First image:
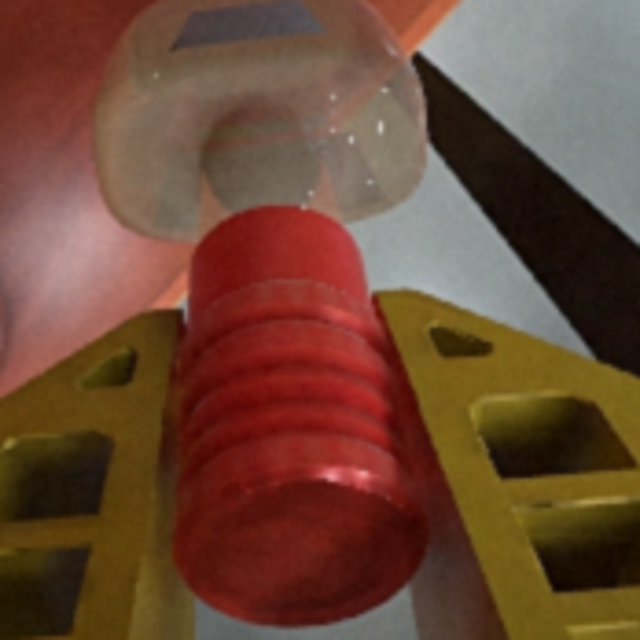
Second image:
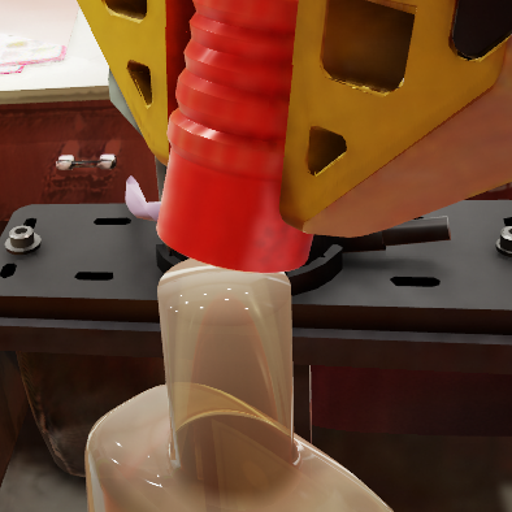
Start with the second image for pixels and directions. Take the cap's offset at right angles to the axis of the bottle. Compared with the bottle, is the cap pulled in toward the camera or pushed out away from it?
Pushed out
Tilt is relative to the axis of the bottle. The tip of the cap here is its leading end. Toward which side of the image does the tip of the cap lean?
Left
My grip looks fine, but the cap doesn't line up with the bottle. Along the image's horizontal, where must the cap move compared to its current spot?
To the left of it.
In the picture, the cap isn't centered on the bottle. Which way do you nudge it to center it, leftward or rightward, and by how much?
Leftward, 1.3 mm
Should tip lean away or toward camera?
away
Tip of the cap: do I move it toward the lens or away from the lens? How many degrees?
Away from the lens, 11.6°
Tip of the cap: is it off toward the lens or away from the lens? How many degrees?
Toward the lens, 11.6°
